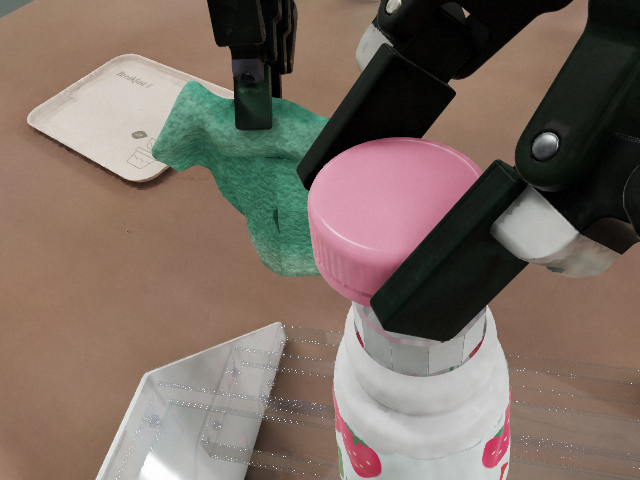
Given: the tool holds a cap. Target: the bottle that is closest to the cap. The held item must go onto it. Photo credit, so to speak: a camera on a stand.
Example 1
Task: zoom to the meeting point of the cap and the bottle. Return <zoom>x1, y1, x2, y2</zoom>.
<zoom>240, 110, 530, 400</zoom>
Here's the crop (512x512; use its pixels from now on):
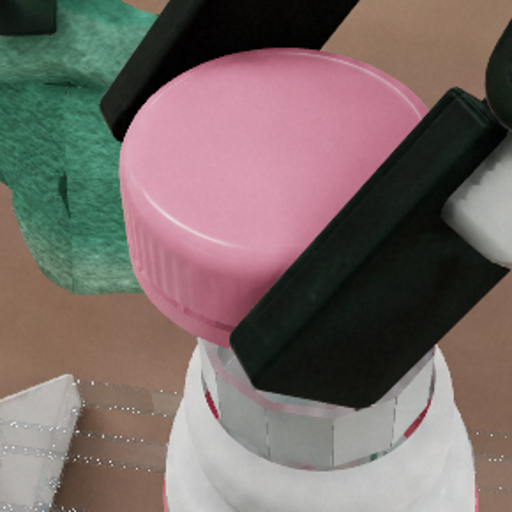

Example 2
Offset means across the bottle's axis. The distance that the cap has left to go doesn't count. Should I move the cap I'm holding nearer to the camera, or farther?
I should move it nearer.
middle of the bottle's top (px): (315, 313)
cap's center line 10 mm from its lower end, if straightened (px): (277, 179)

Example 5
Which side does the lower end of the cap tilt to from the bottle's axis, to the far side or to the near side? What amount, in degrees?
near side, 1°
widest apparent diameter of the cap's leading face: 308 px
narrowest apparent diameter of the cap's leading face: 225 px
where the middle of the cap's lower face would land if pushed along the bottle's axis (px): (283, 308)
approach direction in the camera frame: [0.13, 0.66, 0.74]
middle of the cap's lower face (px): (279, 231)

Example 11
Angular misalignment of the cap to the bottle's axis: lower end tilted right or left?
left

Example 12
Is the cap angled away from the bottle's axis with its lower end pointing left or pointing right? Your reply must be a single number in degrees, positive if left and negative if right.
2
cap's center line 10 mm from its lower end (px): (280, 177)
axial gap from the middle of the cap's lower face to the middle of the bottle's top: 16.9 mm
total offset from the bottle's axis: 4.7 mm
